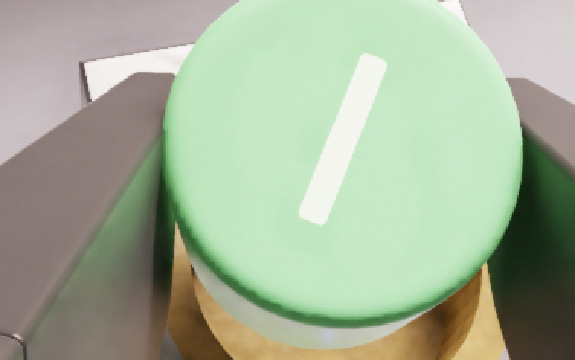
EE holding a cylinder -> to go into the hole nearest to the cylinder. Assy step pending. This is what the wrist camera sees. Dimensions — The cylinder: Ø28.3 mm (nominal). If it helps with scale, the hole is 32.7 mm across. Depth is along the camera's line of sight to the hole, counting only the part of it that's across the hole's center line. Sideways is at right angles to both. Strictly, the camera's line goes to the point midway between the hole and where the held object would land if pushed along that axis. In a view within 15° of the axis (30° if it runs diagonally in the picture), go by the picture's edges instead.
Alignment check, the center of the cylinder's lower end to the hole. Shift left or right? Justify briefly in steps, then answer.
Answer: Leading end at (321, 202), hole at (337, 255)
Gap along the axis ≈ 15.4 mm
Pushed straight in, it lands at (299, 251)
Its miss has a component of 36.0 px left
Scale that way ≈ 9.11 px/mm
Offset = 36.0 / 9.11 = 4.0 mm
=> right

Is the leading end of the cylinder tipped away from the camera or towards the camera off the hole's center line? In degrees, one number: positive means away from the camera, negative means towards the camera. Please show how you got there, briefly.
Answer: If it were straight, the cylinder would be seen about 23° from end-on
It's seen about 11° from end-on
Its upper end leans 23 - 11 = 12° towards the camera, so its leading end points away from the camera
=> 12
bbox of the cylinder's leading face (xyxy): [179, 65, 463, 350]
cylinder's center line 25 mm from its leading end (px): (340, 147)
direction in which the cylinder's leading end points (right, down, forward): [-0.02, 0.34, 0.94]
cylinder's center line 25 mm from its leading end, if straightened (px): (369, 93)
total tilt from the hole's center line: 12°
